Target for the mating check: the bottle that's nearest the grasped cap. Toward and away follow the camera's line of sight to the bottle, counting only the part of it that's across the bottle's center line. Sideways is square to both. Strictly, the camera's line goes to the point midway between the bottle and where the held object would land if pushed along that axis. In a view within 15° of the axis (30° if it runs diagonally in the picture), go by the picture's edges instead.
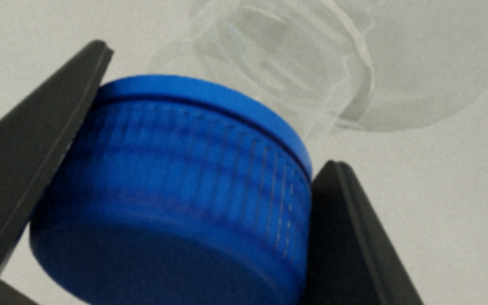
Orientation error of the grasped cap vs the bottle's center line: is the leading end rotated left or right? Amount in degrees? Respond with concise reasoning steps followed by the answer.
Leading end at (188, 155)
10 mm back along its center line: (170, 228)
If it were straight, that would be at (140, 212)
The difference has a component of 33.3 px right
At about 8.65 px/mm, that's 33.3 / 8.65 = 3.8 mm
Its back end leans asin(3.8 / 10) = 22° that way, so its leading end points left
Answer: Left, 22 deg
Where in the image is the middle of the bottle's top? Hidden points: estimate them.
(218, 120)
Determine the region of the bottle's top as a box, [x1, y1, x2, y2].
[145, 41, 305, 193]
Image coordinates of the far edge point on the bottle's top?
(187, 158)
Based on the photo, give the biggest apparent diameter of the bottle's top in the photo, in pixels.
193 px
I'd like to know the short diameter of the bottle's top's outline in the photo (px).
111 px
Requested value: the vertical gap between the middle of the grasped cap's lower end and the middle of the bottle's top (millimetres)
7.7 mm
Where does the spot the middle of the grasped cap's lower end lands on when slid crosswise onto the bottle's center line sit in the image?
(188, 157)
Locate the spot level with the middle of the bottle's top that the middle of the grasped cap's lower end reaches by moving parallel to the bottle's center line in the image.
(218, 118)
